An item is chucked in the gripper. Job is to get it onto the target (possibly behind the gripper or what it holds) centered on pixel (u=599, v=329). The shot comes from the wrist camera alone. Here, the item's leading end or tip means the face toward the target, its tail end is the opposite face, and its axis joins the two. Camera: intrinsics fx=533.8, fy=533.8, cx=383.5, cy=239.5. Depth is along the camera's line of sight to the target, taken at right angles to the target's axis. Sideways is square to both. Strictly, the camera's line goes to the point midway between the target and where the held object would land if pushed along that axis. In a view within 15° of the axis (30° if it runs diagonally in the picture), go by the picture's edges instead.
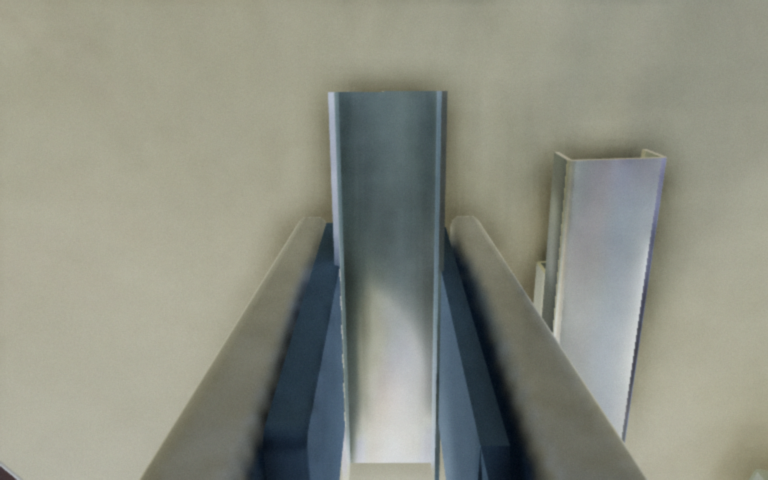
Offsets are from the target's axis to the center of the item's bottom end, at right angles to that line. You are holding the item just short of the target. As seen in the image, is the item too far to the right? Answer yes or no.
No
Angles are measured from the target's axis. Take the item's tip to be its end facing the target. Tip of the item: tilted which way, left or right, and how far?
2° to the left
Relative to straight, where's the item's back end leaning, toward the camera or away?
It's leaning toward the camera.
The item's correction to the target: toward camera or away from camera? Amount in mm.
Away from camera, 19.2 mm.
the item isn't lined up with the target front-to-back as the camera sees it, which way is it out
forward, toward the camera
